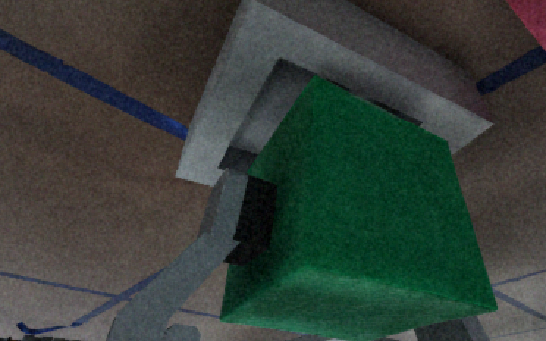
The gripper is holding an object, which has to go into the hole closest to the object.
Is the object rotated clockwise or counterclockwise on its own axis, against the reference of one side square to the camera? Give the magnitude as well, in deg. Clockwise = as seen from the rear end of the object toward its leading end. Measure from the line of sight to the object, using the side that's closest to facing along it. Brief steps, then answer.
Across its leading end, its midline runs from (273, 132) to (394, 182)
Square to the camera, that would run from (268, 157) to (409, 160)
So it's rolled about 32° clockwise
So: 32 degrees clockwise
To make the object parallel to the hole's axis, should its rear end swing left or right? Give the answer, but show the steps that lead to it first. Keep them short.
Leading end at (338, 159)
50 mm back along its center line: (334, 320)
If it were straight, that would be at (351, 321)
The difference has a component of 16.4 px left
At about 4.17 px/mm, that's 16.4 / 4.17 = 3.9 mm
Its rear end leans asin(3.9 / 50) = 4° that way, so its leading end points right
So: Right
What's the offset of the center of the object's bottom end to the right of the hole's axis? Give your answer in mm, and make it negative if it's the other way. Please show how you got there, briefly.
Leading end at (338, 159), hole at (312, 146)
Gap along the axis ≈ 8.0 mm
Pushed straight in, it lands at (337, 140)
Its miss has a component of 24.5 px right
Scale that way ≈ 2.87 px/mm
Offset = 24.5 / 2.87 = 8.5 mm
So: 8.5
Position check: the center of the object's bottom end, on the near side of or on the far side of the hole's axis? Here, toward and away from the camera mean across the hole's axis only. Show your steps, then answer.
Leading end at (338, 159), hole at (312, 146)
Gap along the axis ≈ 8.0 mm
Pushed straight in, it lands at (337, 140)
Its miss has a component of 5.0 px to the near side
Scale that way ≈ 1.89 px/mm
Offset = 5.0 / 1.89 = 2.6 mm
So: Near side
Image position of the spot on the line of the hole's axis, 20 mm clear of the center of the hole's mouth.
(313, 195)
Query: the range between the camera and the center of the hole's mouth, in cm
12.2 cm
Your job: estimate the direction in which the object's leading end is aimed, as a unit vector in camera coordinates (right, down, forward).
[0.05, -0.77, 0.63]
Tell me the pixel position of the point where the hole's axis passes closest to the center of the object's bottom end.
(313, 165)
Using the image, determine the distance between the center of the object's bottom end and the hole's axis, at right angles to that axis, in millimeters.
8.9
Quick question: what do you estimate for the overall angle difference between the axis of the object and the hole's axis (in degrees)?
5
